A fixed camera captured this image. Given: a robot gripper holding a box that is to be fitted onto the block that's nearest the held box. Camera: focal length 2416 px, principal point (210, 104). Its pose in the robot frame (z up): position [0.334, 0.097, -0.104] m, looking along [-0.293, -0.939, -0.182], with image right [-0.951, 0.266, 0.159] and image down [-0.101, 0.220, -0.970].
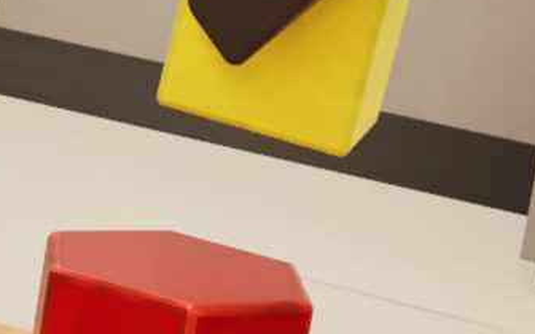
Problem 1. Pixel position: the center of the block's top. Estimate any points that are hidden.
(177, 264)

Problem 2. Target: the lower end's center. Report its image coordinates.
(268, 115)

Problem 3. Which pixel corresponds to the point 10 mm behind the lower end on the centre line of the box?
(284, 52)

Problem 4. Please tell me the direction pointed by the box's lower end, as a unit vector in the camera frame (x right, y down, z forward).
[-0.24, 0.95, 0.21]

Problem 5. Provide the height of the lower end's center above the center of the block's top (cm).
1.90 cm

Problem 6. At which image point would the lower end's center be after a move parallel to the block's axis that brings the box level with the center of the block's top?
(247, 235)

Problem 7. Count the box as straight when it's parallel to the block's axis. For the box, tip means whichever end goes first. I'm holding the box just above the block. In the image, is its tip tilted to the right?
No

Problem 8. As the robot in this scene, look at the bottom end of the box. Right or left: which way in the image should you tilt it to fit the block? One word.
right

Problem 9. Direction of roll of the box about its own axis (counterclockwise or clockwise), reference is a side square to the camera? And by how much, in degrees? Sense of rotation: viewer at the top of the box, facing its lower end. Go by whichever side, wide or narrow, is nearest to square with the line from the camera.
Clockwise, 9°

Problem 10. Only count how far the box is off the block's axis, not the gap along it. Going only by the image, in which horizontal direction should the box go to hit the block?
Leftward

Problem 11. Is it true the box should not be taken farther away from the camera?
Yes

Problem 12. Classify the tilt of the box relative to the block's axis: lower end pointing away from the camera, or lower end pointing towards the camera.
Away

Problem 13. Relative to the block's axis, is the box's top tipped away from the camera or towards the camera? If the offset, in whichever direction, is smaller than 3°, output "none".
none

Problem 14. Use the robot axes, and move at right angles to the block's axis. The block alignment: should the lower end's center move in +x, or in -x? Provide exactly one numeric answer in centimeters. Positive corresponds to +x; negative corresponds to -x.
1.66

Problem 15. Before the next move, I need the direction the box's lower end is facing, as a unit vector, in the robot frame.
[0.07, -0.05, -1.00]

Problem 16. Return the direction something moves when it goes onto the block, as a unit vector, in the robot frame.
[0.00, 0.00, -1.00]

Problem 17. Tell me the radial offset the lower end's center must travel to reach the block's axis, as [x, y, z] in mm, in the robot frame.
[16.6, 20.3, 0.0]

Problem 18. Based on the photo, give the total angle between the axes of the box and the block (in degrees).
5°
